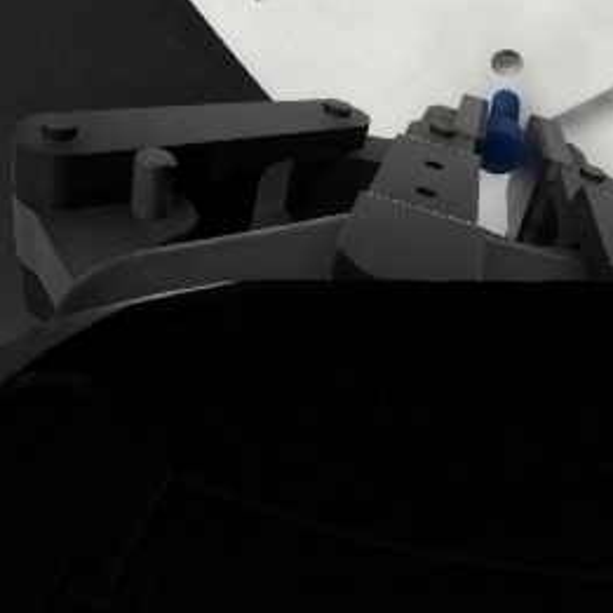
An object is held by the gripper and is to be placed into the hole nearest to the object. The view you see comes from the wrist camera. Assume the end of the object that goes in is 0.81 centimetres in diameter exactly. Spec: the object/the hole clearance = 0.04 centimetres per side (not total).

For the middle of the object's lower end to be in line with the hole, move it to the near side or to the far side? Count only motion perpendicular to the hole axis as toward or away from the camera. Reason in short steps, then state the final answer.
Leading end at (506, 102), hole at (507, 63)
Gap along the axis ≈ 8.7 mm
Pushed straight in, it lands at (508, 86)
Its miss has a component of 22.3 px to the far side
Scale that way ≈ 2.97 px/mm
Offset = 22.3 / 2.97 = 7.5 mm
So: near side
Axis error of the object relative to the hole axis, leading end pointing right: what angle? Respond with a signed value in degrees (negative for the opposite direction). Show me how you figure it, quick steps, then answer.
Leading end at (506, 102)
20 mm back along its center line: (500, 137)
If it were straight, that would be at (499, 142)
The difference has a component of 0.0 px right
At about 3.91 px/mm, that's 0.0 / 3.91 = 0.0 mm
Its tail end leans asin(0.0 / 20) = 0° that way
So: 0
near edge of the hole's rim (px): (509, 50)
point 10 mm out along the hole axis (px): (503, 80)
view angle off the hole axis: 28°
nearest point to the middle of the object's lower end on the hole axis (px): (504, 78)
